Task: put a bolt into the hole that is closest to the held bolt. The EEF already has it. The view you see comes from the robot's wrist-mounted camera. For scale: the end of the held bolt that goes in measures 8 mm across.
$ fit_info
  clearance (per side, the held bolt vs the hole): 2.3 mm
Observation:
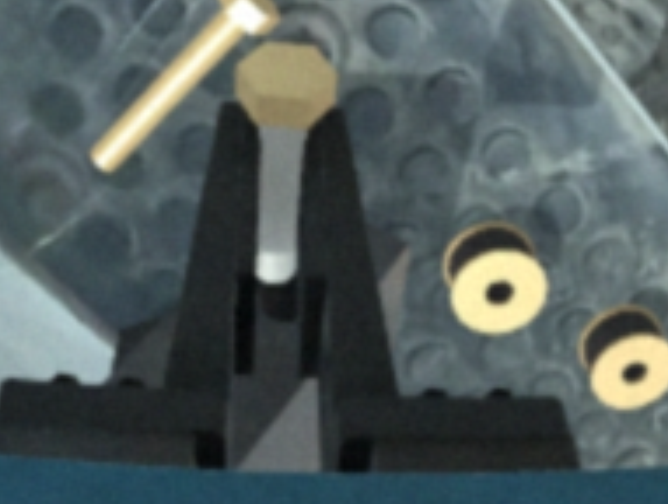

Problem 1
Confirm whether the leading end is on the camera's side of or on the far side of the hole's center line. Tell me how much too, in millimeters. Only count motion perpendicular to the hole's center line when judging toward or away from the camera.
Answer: 10.0 mm to the camera's side
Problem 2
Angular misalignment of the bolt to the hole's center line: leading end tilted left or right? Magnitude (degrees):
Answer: 1° left
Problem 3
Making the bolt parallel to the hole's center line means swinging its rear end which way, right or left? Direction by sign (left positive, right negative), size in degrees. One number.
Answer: 1
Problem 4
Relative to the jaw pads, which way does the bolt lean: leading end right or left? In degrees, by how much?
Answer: 0°
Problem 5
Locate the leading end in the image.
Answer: (274, 268)
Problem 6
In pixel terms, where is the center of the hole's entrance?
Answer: (286, 298)
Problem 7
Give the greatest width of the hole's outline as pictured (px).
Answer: 61
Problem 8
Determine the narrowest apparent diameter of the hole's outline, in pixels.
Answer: 46
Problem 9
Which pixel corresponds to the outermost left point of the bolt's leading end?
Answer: (252, 266)
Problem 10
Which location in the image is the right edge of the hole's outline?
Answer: (317, 299)
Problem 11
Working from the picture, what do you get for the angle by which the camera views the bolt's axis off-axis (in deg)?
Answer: 42
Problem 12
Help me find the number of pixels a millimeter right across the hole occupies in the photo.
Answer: 4.9
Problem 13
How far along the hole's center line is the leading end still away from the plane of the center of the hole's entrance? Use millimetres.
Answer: 20.4 mm
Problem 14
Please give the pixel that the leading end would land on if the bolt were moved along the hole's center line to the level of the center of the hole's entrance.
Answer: (272, 336)
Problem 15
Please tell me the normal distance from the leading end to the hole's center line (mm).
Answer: 10.4
